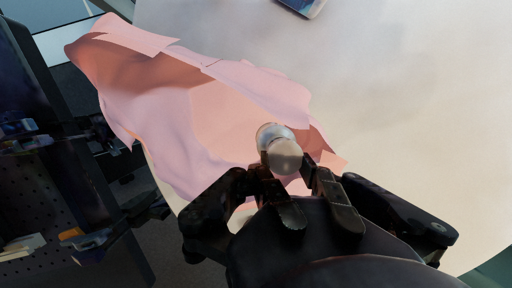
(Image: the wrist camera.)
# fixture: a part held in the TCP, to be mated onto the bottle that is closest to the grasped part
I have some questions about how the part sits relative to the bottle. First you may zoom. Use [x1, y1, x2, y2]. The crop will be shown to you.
[230, 110, 330, 210]
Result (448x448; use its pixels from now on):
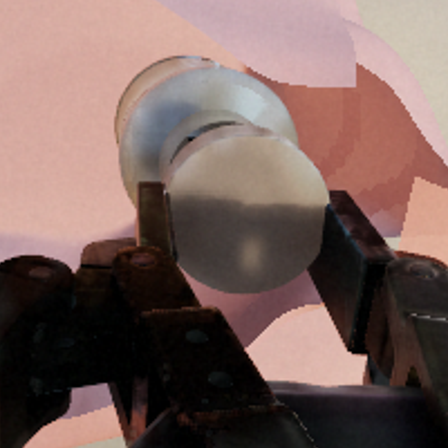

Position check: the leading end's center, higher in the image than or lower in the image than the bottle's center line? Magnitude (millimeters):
lower, 2.5 mm

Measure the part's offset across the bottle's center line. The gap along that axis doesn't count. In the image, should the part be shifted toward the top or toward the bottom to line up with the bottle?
Toward the top

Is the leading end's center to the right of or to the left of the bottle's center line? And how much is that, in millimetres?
right, 0.7 mm

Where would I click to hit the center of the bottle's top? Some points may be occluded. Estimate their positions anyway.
[224, 177]

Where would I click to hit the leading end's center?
[239, 201]

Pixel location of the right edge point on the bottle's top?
[281, 176]

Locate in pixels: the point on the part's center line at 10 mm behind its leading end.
[244, 214]

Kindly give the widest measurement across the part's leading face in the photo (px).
159 px

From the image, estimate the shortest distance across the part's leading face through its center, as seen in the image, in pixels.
149 px

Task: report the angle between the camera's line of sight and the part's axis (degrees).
18.4°

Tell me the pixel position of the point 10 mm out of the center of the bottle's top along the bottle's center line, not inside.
[231, 186]

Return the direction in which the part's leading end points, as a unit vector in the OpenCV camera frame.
[0.05, -0.22, 0.97]

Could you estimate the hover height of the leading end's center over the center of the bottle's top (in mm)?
15.6 mm

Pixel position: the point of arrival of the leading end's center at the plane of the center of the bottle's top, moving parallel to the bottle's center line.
[226, 186]
